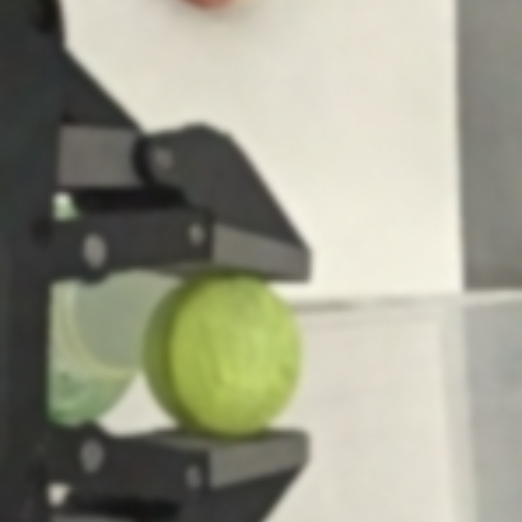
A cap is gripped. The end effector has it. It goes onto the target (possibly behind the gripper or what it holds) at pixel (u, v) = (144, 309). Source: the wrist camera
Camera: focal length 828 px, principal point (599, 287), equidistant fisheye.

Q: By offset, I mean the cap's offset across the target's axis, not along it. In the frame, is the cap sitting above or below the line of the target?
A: Below

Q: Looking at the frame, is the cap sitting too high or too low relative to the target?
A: Too low

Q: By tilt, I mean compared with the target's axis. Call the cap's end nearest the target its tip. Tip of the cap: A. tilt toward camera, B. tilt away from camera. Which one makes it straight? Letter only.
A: A

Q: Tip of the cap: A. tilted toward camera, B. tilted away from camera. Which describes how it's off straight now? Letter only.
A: B

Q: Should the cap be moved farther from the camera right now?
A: Yes
